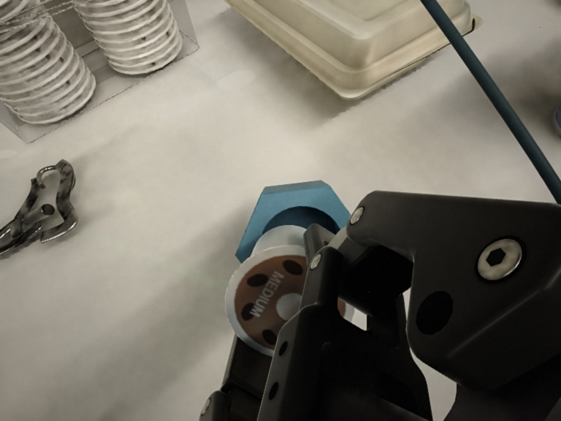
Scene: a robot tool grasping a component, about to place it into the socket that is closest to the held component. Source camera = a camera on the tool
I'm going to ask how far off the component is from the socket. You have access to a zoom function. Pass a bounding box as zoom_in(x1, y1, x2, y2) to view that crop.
zoom_in(180, 140, 370, 330)
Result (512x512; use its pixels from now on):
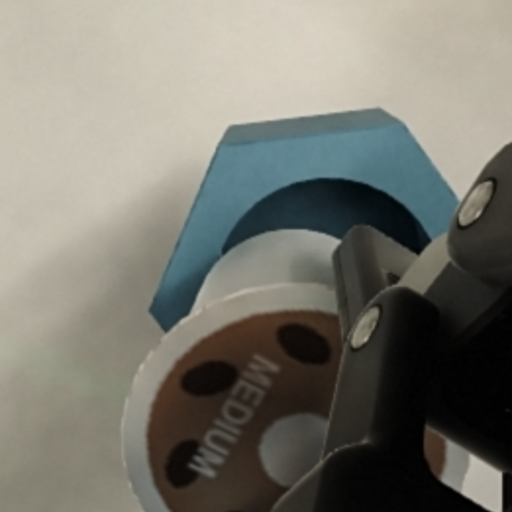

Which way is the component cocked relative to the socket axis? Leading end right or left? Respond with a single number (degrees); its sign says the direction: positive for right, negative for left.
1

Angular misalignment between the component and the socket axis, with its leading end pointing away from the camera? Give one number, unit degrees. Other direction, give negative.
-8

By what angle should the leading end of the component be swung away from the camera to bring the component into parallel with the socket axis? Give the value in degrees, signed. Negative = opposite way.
8
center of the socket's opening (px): [328, 291]
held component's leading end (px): [293, 317]
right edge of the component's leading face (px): [388, 305]
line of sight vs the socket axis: 16 degrees
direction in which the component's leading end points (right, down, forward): [0.01, -0.30, 0.95]
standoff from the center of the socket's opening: 3.8 mm
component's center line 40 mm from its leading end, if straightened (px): [297, 396]
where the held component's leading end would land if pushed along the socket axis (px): [292, 311]
